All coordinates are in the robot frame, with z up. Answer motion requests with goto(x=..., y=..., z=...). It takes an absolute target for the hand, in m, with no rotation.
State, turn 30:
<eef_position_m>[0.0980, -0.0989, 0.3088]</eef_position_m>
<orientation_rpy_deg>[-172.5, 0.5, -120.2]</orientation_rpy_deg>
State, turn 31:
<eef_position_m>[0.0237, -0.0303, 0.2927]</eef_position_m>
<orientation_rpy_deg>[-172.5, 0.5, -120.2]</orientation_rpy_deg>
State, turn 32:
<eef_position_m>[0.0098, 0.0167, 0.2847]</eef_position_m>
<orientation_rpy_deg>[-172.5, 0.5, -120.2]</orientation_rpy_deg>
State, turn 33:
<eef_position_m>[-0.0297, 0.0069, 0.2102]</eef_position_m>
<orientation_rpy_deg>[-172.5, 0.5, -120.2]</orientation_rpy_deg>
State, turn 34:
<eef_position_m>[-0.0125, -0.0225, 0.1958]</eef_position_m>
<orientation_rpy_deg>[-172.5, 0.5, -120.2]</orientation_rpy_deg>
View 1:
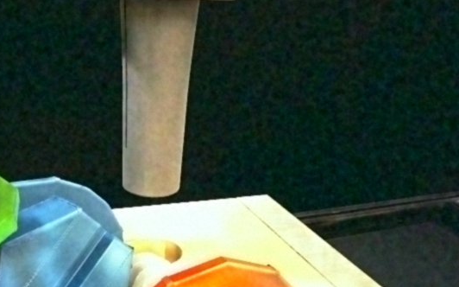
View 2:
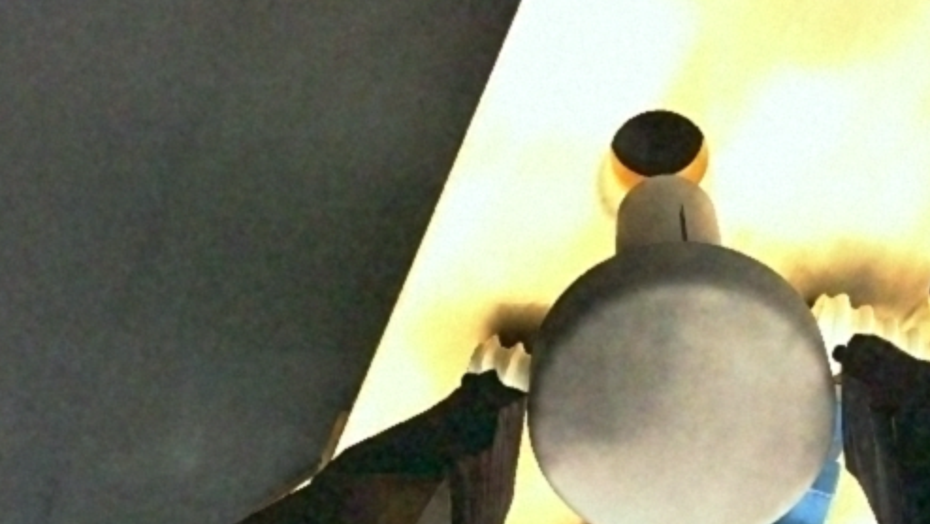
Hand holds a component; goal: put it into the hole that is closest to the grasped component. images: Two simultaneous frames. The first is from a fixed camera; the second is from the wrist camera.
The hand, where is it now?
[-0.0125, -0.0225, 0.1958]
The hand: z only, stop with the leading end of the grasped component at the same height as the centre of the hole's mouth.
goto(x=-0.0125, y=-0.0225, z=0.1764)
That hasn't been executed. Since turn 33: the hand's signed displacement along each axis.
[0.0172, -0.0294, -0.0144]
